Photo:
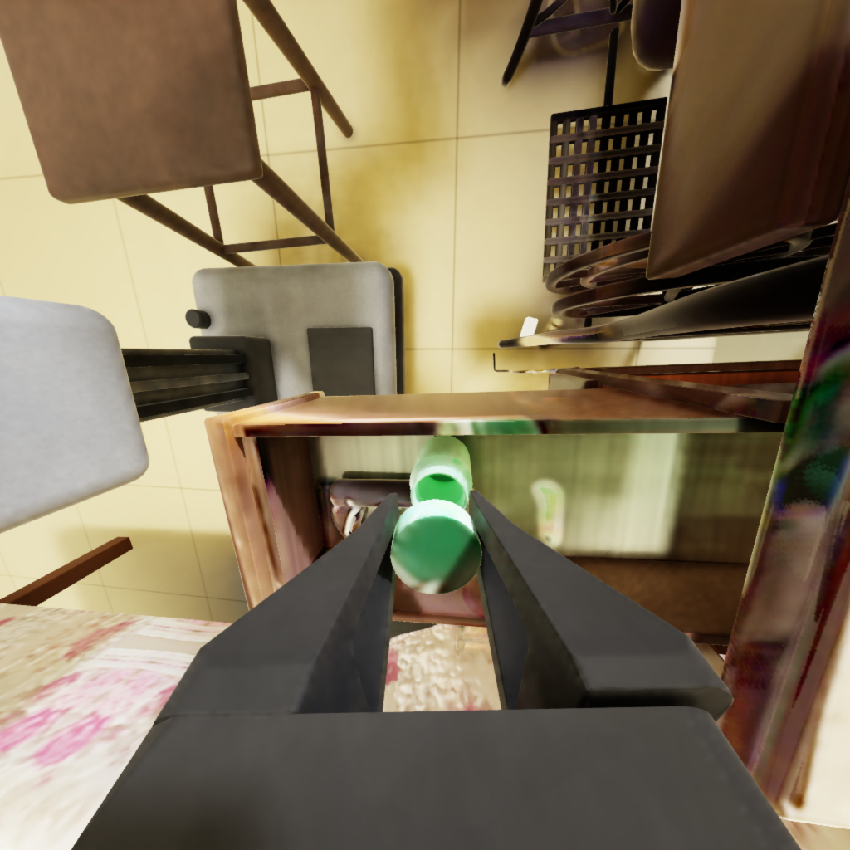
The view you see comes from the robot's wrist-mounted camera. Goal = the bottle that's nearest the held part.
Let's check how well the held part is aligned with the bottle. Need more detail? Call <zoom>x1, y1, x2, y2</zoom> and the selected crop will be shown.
<zoom>370, 420, 550, 600</zoom>
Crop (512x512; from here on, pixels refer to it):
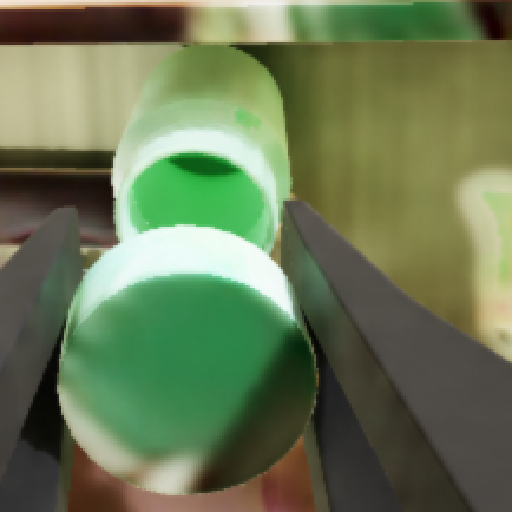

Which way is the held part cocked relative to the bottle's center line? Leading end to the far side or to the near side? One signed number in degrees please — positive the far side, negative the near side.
1.6

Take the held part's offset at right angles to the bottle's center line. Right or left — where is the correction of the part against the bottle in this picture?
Left

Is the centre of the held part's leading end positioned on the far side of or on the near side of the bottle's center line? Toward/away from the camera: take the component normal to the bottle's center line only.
far side

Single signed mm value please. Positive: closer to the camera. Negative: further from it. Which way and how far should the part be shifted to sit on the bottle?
3

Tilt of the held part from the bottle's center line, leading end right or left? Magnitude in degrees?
left, 6.6 degrees

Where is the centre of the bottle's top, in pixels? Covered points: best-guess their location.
(194, 221)

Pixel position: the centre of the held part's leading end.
(184, 329)

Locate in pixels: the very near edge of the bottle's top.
(205, 145)

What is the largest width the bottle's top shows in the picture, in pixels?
167 px

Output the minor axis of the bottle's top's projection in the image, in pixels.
148 px

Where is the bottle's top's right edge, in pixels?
(278, 235)

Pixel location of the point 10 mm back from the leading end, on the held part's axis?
(187, 384)

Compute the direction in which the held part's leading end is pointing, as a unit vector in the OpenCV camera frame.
[0.00, -0.23, 0.97]

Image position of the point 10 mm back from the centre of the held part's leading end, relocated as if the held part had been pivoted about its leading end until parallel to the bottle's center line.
(177, 384)

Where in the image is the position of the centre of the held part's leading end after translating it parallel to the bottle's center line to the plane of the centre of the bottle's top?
(196, 241)

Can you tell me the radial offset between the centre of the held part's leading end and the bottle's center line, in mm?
3 mm
